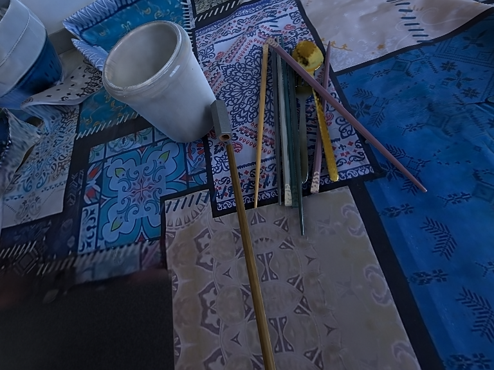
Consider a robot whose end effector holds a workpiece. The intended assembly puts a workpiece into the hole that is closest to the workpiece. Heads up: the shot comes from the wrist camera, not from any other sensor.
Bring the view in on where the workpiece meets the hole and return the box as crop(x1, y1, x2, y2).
crop(180, 110, 280, 210)
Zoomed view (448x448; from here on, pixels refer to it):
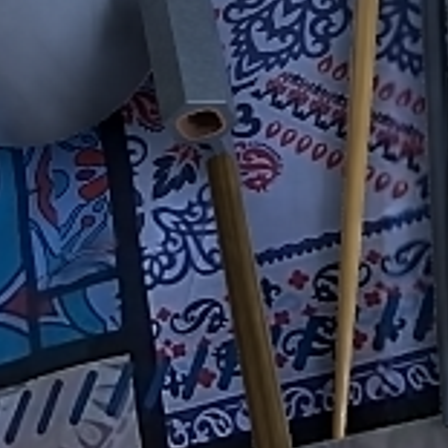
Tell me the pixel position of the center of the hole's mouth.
x=201, y=124
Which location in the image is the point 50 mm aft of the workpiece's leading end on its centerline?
x=252, y=334
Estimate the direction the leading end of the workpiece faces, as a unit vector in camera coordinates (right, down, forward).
[-0.18, -0.84, 0.52]
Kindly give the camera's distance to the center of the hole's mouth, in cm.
20.7 cm
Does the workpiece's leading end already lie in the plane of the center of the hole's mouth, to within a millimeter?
No
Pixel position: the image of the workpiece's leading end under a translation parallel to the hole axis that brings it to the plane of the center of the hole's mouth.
x=214, y=130
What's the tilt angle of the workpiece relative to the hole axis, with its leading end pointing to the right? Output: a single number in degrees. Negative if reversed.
+1
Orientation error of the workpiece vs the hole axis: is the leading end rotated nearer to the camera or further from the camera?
Further
